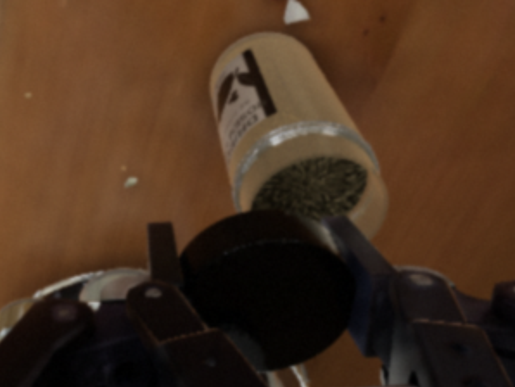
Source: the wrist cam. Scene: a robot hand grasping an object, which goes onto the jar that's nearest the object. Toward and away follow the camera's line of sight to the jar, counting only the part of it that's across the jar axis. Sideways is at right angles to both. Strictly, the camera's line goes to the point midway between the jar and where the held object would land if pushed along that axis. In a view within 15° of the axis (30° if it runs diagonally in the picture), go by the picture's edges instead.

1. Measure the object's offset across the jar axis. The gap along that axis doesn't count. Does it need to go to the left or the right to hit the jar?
right
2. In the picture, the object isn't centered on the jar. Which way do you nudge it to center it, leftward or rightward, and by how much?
Rightward, 20.3 mm
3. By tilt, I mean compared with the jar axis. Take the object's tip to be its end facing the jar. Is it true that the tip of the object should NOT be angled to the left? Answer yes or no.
yes
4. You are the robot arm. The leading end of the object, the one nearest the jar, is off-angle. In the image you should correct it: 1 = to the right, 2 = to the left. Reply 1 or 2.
1
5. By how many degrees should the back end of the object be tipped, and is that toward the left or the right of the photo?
3°, toward the left.
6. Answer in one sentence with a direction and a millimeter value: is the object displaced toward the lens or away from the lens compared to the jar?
It is displaced 1.1 mm away from the lens.
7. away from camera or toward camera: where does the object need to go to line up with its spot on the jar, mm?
toward camera, 1.1 mm
